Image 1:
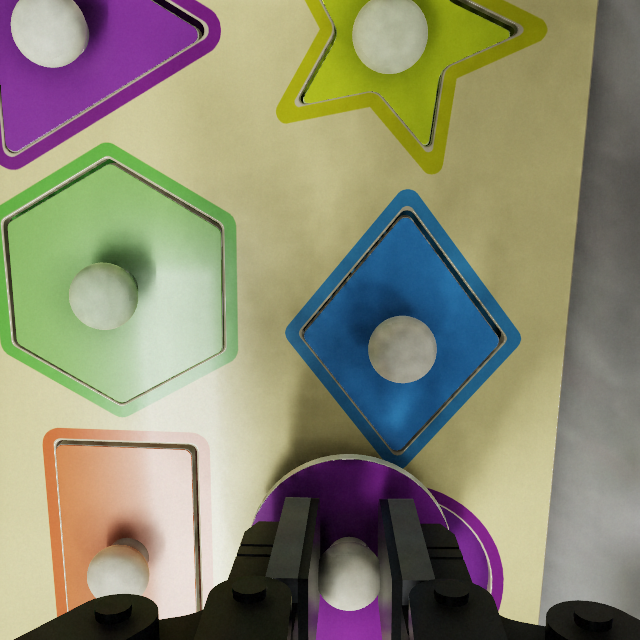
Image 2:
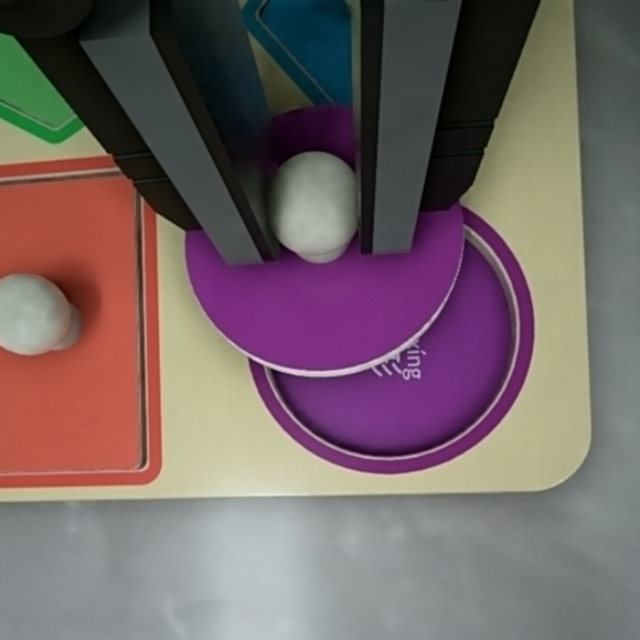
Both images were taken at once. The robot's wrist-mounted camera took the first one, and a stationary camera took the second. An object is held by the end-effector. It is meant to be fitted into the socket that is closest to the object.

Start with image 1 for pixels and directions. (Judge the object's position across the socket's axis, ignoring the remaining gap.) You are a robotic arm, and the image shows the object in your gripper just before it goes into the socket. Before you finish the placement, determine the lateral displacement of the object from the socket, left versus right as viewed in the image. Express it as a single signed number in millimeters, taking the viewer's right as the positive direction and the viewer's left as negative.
-9 mm

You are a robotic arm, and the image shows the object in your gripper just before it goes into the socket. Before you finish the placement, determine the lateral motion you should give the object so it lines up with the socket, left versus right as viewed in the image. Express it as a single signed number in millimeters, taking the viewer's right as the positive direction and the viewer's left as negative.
+9 mm

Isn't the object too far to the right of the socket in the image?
No

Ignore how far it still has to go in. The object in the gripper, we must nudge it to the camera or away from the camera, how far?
Away from the camera, 13 mm.

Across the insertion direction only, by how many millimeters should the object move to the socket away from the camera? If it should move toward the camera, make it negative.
+13 mm

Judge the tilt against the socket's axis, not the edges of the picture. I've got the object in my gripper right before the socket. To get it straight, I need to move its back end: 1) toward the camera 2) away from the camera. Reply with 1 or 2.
2

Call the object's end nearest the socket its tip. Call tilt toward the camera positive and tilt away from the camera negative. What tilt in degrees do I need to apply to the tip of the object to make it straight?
+5°

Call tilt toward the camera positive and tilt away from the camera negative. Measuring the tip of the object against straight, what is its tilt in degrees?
-5°
